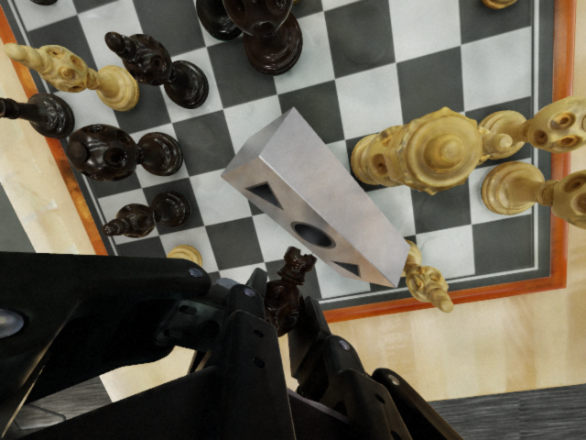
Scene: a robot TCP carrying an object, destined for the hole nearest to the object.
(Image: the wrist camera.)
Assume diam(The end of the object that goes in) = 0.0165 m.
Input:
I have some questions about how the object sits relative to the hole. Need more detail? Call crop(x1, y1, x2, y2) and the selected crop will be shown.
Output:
crop(230, 200, 390, 360)
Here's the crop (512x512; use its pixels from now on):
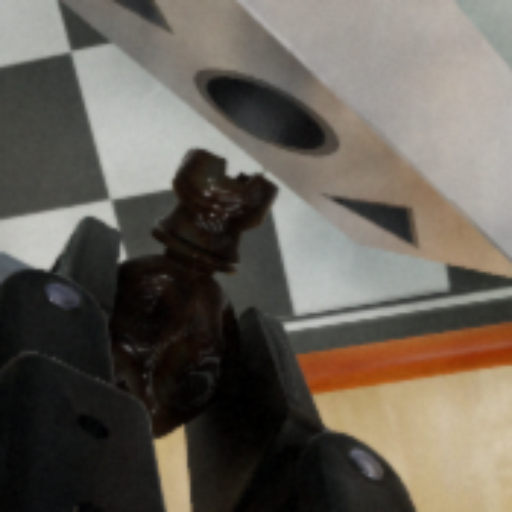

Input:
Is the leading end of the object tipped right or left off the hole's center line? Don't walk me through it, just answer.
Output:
left

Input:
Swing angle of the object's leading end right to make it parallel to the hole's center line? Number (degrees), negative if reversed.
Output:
3

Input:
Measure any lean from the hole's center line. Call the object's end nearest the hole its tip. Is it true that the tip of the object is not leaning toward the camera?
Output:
No

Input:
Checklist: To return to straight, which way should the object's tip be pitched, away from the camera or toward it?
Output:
The tip should be pitched 11° away from the camera.

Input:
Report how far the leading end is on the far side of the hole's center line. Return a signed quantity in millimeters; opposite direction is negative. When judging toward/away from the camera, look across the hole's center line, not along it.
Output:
-2

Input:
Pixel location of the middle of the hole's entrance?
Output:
x=264, y=114

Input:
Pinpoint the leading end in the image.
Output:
x=234, y=165

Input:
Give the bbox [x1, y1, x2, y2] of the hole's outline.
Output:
[206, 76, 325, 149]

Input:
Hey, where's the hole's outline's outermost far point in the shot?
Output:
x=254, y=132

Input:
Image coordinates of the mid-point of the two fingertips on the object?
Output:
x=154, y=321

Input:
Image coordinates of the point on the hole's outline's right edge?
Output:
x=323, y=144

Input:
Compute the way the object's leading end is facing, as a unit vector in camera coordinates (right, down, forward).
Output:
[0.42, -0.89, 0.18]

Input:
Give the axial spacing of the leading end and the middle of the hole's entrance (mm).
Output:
11

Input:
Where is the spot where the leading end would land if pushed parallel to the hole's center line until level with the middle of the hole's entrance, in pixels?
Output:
x=263, y=110
